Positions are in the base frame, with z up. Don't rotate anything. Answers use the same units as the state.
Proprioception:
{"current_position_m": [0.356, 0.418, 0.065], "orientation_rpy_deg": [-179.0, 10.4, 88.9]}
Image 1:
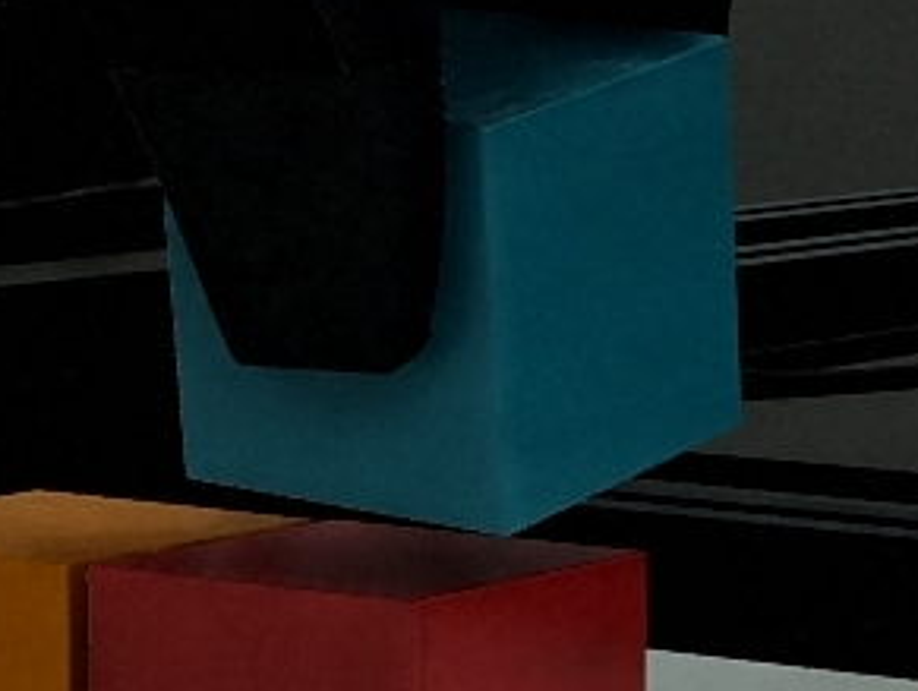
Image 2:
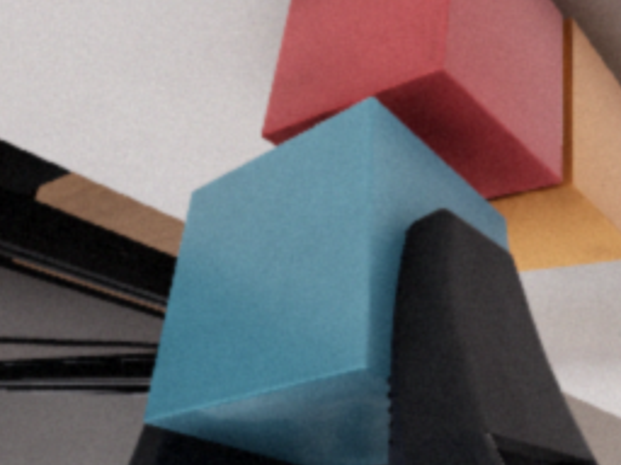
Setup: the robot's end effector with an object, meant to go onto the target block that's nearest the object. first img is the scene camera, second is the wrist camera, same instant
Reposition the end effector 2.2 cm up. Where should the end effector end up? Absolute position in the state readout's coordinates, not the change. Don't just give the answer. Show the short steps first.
Now at [0.356, 0.418, 0.065]
Move by [0.000, 0.000, 0.022]
x: 0.356 + 0.000 = 0.356
y: 0.418 + 0.000 = 0.418
z: 0.065 + 0.022 = 0.087
Answer: [0.356, 0.418, 0.087]

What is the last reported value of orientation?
[-179.0, 10.4, 88.9]
